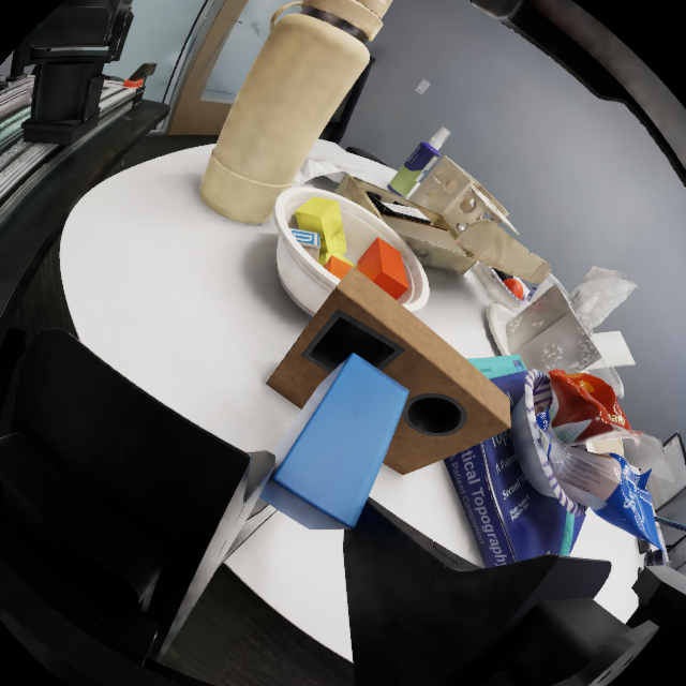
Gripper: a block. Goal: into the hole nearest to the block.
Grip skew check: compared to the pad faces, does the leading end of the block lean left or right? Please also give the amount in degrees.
9 degrees right
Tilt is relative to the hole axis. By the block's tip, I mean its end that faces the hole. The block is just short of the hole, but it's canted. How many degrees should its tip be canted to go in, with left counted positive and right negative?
+4°
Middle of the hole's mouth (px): (349, 352)
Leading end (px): (361, 387)
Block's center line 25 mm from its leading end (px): (338, 428)
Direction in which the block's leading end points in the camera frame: [0.40, -0.57, 0.72]
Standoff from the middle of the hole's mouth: 20.1 mm
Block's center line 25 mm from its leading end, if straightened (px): (342, 429)
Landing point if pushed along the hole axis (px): (372, 359)
